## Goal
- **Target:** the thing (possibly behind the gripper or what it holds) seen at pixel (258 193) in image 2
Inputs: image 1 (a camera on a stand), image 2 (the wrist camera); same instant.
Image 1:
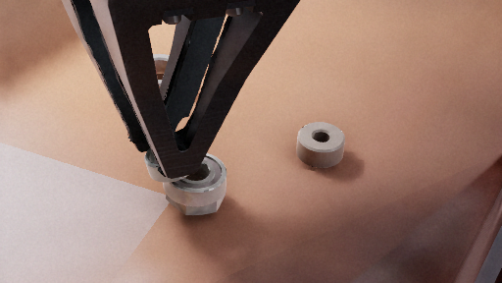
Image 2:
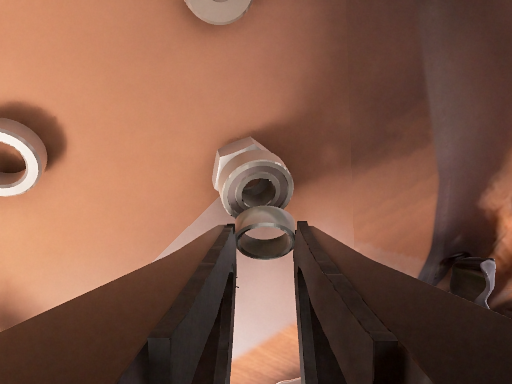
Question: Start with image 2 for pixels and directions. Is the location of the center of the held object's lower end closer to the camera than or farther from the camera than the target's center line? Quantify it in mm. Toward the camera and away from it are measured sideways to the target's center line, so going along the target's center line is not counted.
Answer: 8 mm farther

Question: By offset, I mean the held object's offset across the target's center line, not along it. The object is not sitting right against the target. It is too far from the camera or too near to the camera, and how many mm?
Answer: Too far from the camera, by 8 mm.

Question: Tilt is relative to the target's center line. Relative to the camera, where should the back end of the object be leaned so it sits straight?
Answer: Toward the camera
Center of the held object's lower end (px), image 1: [174, 167]
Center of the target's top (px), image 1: [195, 170]
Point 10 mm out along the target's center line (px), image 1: [196, 147]
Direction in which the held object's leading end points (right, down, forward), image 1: [0.26, 0.81, 0.53]
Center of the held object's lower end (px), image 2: [264, 224]
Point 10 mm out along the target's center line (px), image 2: [266, 213]
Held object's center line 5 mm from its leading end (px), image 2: [265, 238]
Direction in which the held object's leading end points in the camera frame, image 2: [0.00, -0.73, 0.68]
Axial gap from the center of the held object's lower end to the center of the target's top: 4 mm
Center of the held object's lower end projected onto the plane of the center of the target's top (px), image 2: [261, 215]
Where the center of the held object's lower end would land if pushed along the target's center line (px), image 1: [174, 177]

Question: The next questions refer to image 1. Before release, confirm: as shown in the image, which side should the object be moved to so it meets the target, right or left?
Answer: Right

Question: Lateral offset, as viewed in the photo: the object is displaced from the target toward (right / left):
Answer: Left
